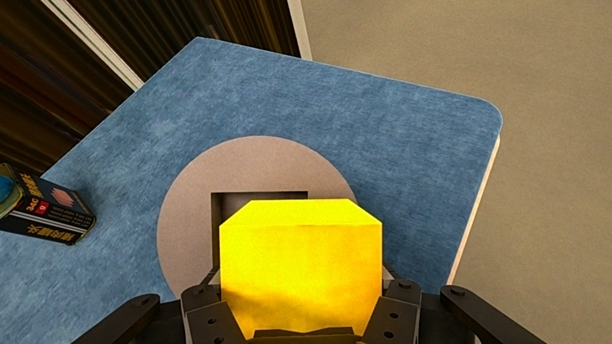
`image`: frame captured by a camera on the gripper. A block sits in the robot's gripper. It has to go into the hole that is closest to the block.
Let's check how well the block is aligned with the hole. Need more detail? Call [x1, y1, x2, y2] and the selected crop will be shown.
[170, 4, 510, 344]
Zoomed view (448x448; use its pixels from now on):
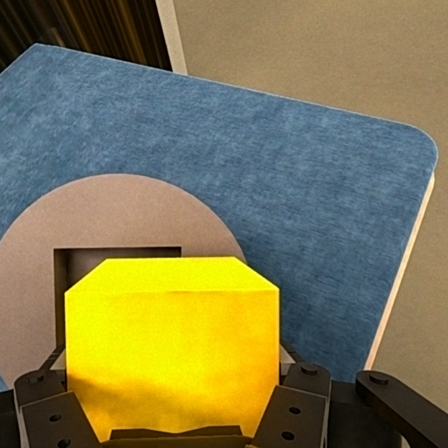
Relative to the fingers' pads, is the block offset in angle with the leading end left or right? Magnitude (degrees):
0°
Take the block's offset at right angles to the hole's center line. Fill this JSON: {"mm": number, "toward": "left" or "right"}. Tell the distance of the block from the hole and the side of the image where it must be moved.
{"mm": 29.4, "toward": "left"}
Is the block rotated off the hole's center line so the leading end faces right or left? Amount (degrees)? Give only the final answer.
Left, 2°
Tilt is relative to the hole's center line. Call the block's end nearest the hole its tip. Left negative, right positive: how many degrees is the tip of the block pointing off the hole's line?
-2°
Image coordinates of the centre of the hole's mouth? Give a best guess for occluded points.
(118, 310)
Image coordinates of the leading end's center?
(171, 321)
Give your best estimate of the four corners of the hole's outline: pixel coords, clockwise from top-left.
(53, 248), (181, 246), (183, 372), (56, 374)
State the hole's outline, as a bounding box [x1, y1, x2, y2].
[53, 246, 183, 374]
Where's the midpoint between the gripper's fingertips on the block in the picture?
(173, 349)
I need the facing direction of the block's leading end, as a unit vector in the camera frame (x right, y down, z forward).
[-0.03, -0.04, 1.00]
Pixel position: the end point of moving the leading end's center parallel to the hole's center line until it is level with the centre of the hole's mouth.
(171, 319)
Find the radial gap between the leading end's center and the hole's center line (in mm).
29.6 mm
